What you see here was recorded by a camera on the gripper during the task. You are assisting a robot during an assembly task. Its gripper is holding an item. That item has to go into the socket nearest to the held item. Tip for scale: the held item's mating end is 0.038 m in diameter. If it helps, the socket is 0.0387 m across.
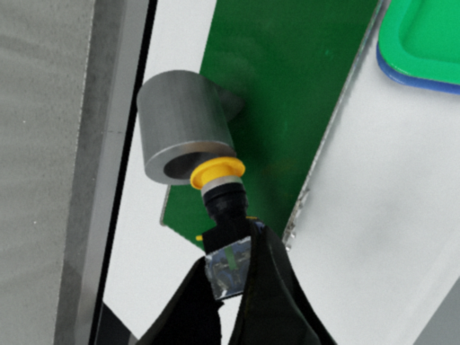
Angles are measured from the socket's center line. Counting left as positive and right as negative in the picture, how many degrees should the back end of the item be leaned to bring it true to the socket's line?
2°

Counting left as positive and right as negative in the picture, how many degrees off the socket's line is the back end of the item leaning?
-2°

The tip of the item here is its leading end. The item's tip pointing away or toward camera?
away

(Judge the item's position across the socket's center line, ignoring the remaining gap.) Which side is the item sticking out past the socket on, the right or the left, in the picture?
right

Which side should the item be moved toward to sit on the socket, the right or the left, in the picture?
left

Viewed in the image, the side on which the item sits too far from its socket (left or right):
Right

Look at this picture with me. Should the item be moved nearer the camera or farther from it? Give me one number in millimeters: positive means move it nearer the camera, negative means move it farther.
+3.4 mm
